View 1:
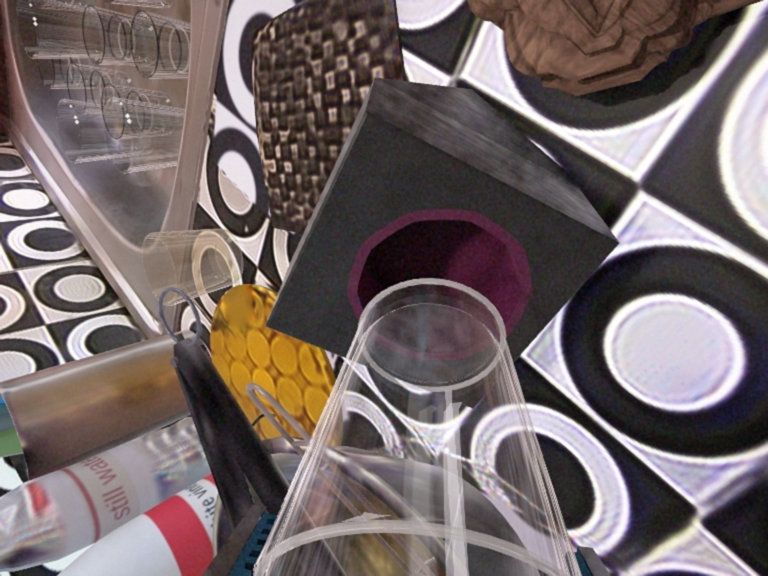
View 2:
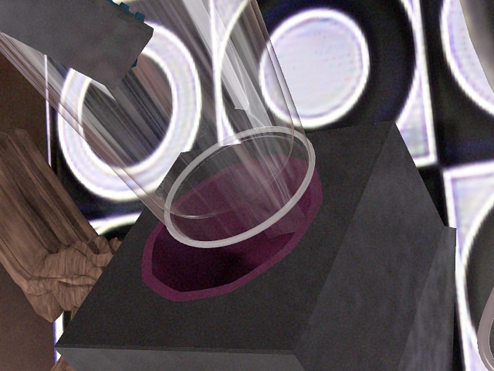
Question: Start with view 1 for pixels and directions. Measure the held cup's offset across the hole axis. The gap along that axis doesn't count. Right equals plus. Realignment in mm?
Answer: 4 mm
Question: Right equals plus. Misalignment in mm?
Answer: -4 mm
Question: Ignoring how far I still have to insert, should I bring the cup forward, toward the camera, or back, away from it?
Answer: I should bring it forward.
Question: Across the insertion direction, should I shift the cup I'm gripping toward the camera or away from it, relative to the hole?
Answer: I should shift it toward the camera.
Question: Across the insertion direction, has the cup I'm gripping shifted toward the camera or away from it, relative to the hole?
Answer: It has shifted away from the camera.
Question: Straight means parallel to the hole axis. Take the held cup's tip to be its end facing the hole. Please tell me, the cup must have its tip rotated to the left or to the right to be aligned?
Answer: To the left.
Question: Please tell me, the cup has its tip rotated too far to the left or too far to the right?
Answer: Too far to the right.
